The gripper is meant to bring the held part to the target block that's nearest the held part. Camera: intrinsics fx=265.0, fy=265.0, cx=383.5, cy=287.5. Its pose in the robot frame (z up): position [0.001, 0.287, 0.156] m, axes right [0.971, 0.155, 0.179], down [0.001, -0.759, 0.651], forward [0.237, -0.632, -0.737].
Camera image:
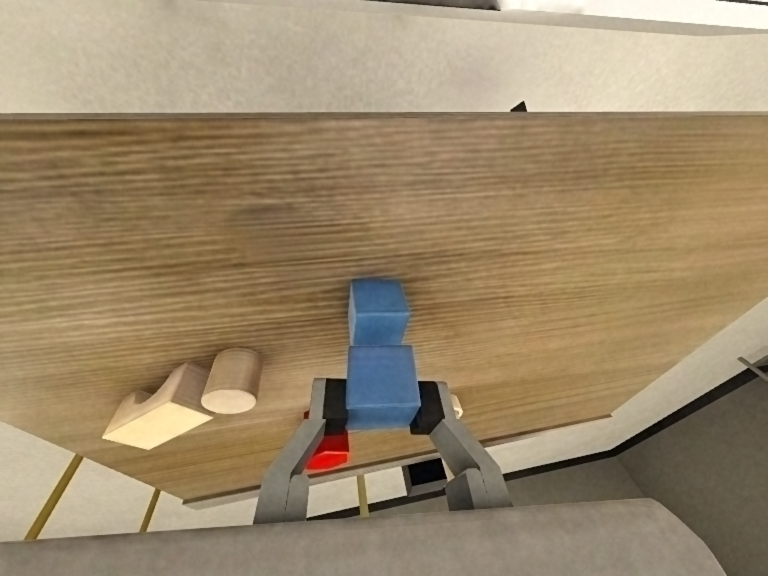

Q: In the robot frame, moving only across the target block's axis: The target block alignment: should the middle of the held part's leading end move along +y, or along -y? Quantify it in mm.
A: +y, 0.8 mm

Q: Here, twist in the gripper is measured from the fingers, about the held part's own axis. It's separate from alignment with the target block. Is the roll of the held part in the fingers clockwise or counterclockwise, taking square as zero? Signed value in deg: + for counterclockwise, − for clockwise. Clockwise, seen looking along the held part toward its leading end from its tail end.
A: +6.3

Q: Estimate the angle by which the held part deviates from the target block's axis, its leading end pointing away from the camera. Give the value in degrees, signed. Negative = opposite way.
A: -3.9

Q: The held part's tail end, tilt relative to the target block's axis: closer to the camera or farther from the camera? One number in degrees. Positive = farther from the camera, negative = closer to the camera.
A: +3.9

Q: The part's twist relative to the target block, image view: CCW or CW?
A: CCW

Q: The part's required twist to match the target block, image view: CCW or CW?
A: CW

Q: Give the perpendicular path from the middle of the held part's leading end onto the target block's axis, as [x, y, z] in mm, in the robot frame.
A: [3.4, 0.8, 0.0]

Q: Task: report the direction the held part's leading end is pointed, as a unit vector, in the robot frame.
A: [0.10, 0.10, -0.99]

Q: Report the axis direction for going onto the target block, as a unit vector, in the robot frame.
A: [0.00, 0.00, -1.00]
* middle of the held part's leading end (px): (378, 359)
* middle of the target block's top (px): (380, 333)
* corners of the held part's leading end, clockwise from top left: (348, 343), (413, 343), (403, 372), (348, 373)
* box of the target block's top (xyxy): [351, 313, 411, 352]
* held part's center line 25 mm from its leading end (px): (381, 412)
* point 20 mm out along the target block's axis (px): (387, 366)
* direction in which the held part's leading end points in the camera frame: [-0.06, -0.72, 0.69]
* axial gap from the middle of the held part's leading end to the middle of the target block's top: 15.2 mm
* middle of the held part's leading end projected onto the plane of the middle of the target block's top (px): (373, 334)
